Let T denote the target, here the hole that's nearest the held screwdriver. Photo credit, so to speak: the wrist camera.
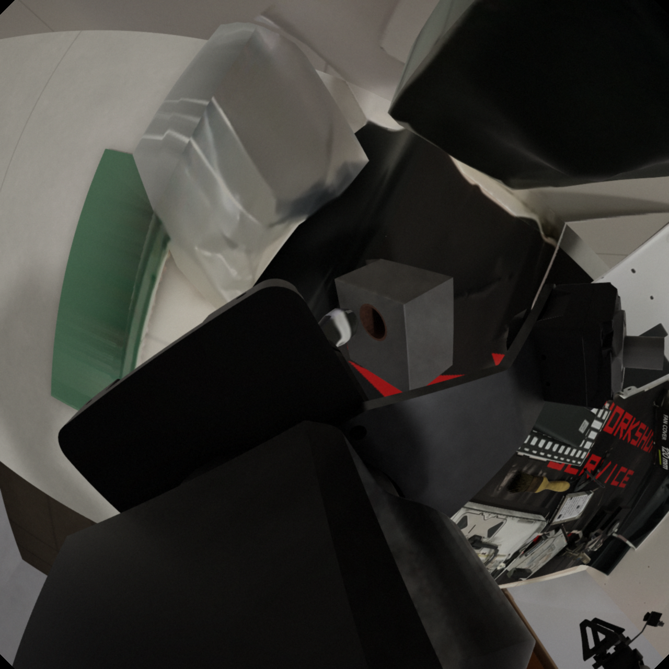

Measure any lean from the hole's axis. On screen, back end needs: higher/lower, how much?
Higher, 9°
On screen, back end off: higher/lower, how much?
Lower, 9°
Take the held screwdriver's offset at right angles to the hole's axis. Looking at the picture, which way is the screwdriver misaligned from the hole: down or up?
Up
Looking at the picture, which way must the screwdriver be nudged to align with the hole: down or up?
Down
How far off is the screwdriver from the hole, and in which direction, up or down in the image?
9.1 mm up
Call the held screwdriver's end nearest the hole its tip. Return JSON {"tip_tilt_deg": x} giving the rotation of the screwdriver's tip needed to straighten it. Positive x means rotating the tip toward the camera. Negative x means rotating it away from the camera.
{"tip_tilt_deg": 6}
